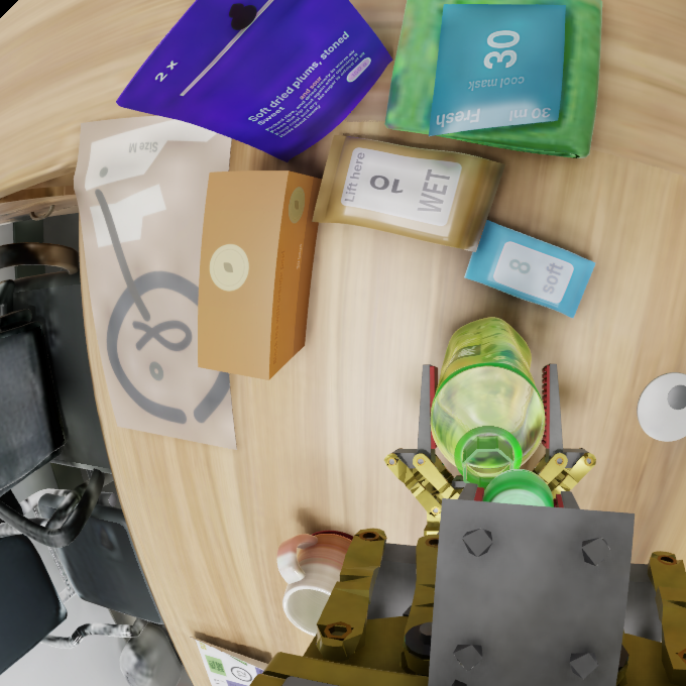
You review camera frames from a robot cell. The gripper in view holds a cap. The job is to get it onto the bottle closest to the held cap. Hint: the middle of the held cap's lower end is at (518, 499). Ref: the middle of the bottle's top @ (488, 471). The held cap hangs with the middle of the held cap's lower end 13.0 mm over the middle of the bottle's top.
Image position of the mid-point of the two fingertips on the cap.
(517, 515)
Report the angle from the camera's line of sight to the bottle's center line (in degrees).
29.3
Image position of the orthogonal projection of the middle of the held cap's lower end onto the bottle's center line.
(488, 486)
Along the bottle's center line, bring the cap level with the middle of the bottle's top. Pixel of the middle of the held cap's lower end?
(516, 483)
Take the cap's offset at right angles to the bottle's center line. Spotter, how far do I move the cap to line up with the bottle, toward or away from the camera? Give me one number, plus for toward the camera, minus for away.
+7.3 mm
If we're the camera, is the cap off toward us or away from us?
away from us
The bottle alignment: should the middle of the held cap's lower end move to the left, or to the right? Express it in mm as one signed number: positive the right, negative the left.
-12.3
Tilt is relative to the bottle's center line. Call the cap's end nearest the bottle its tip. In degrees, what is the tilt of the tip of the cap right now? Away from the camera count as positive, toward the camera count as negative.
+9.3°
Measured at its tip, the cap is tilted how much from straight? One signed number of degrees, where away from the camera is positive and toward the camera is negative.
+9.3°
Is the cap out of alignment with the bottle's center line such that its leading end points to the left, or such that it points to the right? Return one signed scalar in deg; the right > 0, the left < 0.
+4.0
